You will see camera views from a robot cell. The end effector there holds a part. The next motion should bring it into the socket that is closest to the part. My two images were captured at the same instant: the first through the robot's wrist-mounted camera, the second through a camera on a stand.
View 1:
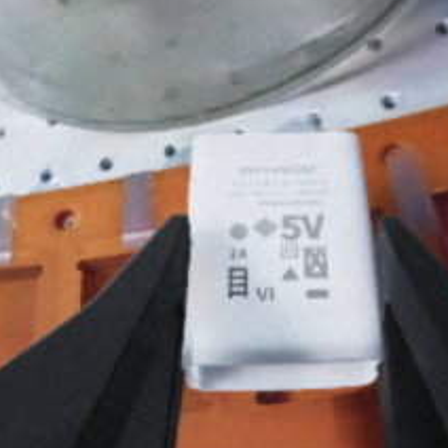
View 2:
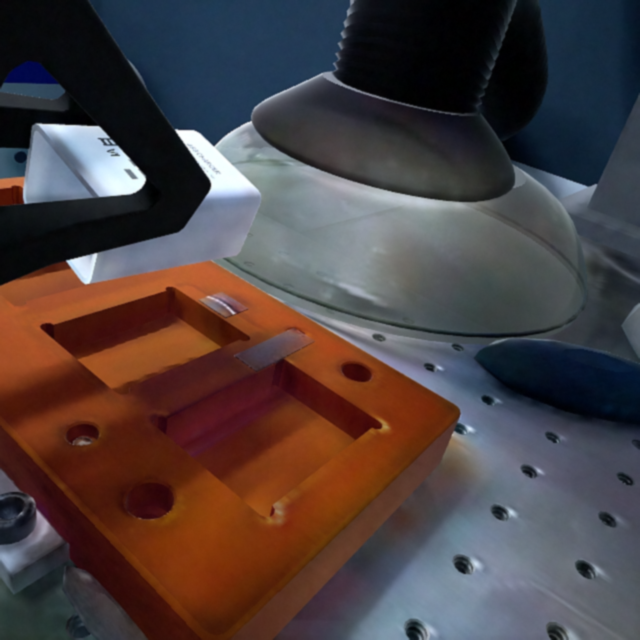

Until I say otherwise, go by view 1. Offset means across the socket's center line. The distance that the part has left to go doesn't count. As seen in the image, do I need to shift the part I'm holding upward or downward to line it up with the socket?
upward

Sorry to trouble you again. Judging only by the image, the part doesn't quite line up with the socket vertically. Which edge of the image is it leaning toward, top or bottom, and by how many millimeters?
Bottom, 3.1 mm

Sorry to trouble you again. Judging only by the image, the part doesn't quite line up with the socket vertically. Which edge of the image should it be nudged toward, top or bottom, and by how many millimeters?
Top, 3.1 mm

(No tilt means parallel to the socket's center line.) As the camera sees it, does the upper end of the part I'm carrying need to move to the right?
No

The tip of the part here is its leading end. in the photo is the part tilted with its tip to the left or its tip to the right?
left

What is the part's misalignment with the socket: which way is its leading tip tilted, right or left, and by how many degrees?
Left, 15 degrees

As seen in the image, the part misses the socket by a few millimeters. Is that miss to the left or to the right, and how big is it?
To the left, 4.1 mm

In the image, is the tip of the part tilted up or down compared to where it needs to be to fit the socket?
down

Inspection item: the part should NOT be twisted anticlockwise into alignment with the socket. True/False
False
